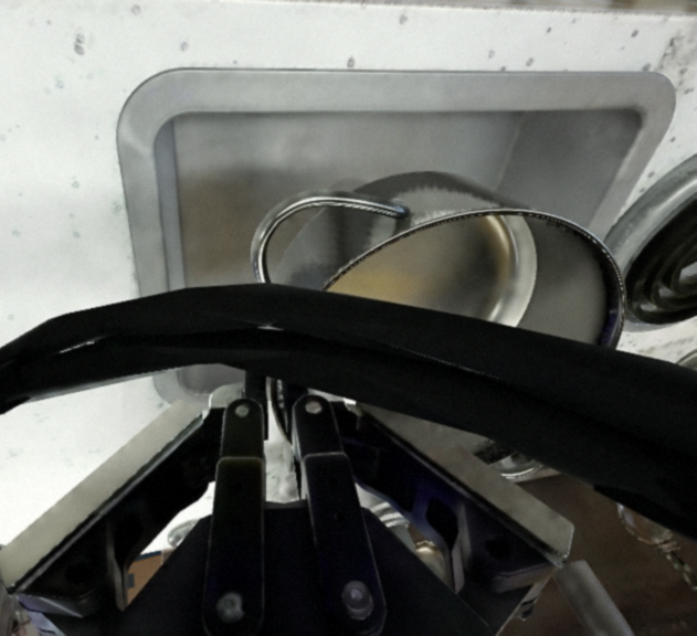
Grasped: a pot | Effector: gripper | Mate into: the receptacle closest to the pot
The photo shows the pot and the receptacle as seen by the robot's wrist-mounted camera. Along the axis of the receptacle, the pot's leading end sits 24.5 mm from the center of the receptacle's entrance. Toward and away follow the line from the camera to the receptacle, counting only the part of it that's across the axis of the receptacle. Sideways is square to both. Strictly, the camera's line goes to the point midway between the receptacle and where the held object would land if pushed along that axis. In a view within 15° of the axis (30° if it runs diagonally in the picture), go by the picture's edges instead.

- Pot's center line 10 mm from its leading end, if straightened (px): (400, 303)
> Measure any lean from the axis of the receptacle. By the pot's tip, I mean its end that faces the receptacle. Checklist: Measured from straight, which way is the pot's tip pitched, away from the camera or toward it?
The tip is pitched 8° away from the camera.
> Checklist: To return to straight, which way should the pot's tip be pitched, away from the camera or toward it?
The tip should be pitched 8° toward the camera.
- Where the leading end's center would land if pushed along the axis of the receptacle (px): (372, 261)
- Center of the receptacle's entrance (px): (389, 269)
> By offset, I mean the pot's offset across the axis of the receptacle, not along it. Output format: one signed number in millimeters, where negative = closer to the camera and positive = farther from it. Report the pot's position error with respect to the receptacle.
-11.4
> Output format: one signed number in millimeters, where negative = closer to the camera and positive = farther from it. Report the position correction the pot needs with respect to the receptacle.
11.4
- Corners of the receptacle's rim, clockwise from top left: (148, 113), (654, 107), (519, 354), (180, 398)
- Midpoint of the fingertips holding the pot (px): (272, 349)
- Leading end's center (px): (392, 290)
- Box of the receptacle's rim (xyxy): [148, 107, 654, 398]
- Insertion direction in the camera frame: [-0.21, -0.64, 0.74]
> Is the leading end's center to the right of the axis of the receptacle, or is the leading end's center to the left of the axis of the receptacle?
Left
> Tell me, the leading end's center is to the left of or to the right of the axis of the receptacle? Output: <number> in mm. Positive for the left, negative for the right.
4.5
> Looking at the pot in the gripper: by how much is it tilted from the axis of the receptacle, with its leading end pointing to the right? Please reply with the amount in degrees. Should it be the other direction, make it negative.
1
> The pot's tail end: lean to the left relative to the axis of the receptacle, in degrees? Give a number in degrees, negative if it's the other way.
1
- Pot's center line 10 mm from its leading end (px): (399, 301)
